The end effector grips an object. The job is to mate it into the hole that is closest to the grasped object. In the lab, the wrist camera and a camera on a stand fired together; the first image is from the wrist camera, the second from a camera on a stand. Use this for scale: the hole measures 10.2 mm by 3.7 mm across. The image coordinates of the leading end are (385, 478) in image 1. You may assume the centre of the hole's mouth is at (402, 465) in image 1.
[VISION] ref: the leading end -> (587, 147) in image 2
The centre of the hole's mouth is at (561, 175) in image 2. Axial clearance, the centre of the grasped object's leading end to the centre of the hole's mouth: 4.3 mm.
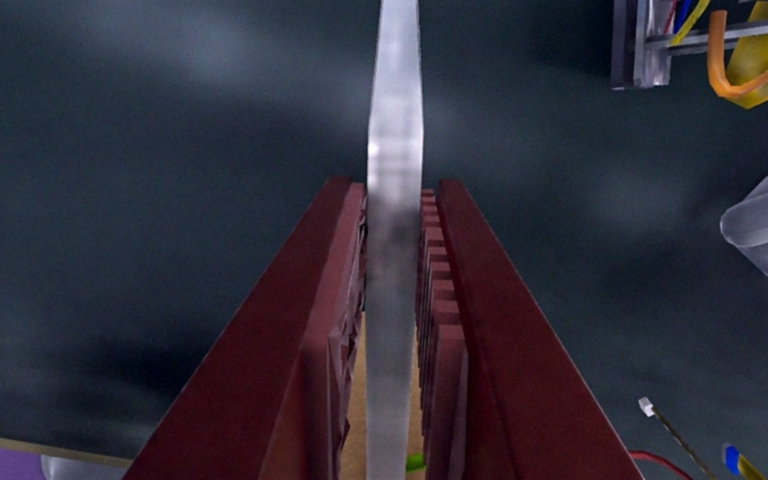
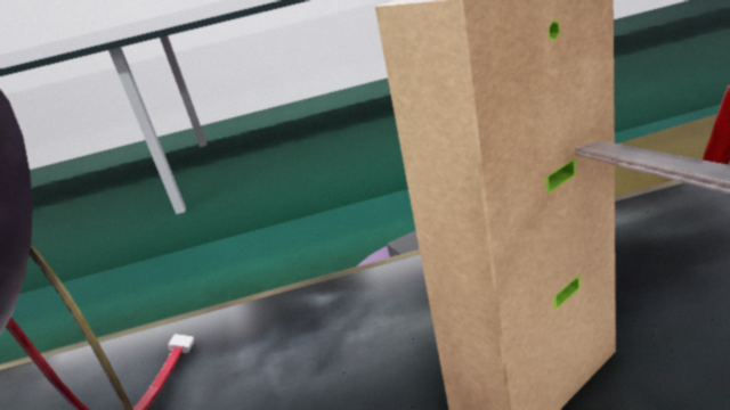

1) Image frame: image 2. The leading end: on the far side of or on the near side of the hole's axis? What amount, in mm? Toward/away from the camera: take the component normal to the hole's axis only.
0.8 mm to the far side

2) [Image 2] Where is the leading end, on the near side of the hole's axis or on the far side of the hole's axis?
Far side

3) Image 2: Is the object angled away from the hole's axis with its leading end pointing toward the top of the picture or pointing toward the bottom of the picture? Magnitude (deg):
4° up

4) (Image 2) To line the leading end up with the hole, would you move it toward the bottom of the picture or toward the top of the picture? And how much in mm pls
7.3 mm down

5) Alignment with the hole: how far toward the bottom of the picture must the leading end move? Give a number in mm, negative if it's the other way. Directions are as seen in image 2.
7.3

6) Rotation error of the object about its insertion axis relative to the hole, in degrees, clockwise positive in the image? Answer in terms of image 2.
+9

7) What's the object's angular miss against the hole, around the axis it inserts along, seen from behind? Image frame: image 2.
9 degrees clockwise

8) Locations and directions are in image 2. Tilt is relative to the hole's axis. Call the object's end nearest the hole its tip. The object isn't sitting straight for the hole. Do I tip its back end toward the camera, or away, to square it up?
Away

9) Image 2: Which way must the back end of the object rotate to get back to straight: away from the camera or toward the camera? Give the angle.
Away from the camera, 10°
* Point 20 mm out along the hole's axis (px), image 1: (389, 400)
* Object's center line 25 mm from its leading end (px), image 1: (389, 389)
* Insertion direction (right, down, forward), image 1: [0.16, 0.90, 0.40]
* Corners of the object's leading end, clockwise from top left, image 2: (574, 146), (600, 140), (599, 148), (573, 155)
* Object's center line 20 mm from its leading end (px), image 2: (669, 166)
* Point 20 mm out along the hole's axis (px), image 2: (647, 192)
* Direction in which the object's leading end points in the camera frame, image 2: [-0.47, -0.27, 0.84]
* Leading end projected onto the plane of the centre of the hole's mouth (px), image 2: (570, 145)
